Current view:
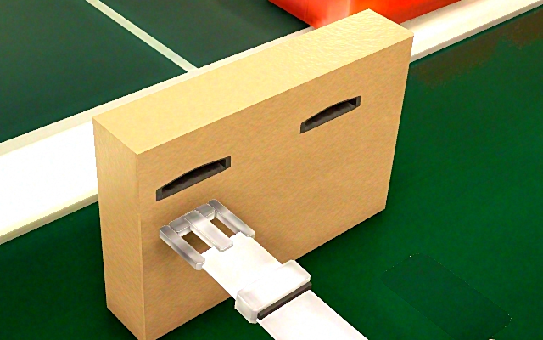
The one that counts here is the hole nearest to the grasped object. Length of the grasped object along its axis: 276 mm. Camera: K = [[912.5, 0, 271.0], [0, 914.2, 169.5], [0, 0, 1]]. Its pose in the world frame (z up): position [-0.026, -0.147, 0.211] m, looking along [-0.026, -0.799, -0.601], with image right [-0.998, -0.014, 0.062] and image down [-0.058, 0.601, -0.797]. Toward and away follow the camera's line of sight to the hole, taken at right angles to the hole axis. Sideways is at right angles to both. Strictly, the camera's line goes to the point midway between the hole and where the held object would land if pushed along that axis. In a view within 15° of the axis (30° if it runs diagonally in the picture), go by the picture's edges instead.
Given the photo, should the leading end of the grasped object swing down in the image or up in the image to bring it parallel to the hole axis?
Down
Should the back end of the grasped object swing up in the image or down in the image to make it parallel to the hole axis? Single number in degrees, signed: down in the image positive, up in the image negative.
-2
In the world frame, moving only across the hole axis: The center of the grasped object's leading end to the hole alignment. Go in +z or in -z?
+z
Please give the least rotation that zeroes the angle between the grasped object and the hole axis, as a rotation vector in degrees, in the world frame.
[3, 2, 0]
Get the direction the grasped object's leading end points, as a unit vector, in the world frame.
[0.67, -0.74, 0.06]
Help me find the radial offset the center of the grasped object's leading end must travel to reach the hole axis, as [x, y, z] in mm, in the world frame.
[-4.0, -3.6, 8.4]
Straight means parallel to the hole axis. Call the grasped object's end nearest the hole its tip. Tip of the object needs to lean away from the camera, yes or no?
Yes
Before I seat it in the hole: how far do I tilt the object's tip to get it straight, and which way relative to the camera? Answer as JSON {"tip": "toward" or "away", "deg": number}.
{"tip": "away", "deg": 3}
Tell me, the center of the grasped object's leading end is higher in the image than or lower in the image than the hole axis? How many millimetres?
Lower, 9 mm
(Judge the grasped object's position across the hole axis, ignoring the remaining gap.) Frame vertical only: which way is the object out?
Toward the bottom
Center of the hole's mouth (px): x=194, y=176
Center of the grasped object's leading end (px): x=186, y=213
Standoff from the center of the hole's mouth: 3 mm
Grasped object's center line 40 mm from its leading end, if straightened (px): x=281, y=295
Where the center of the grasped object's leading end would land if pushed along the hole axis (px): x=178, y=207
